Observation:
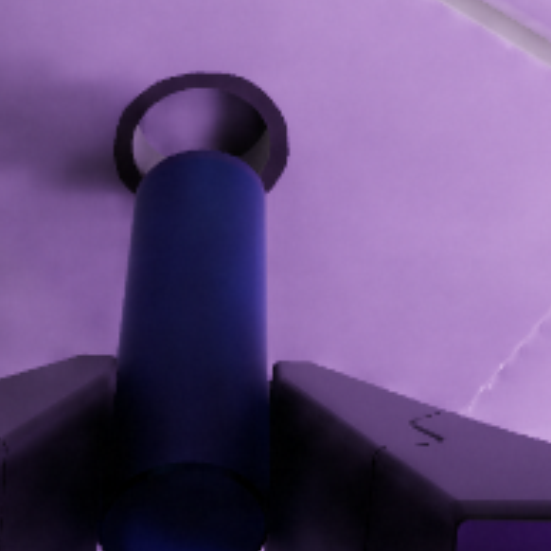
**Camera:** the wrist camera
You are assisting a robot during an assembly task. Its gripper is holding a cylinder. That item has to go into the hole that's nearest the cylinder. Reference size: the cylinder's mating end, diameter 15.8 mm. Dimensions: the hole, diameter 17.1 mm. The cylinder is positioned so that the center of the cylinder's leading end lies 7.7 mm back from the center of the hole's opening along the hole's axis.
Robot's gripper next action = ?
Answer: Shift the cylinder 2.6 mm to the near side. Then slide it straight in.
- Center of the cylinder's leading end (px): [200, 201]
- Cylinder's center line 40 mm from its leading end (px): [189, 455]
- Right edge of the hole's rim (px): [270, 147]
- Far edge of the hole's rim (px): [198, 203]
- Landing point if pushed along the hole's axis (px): [202, 164]
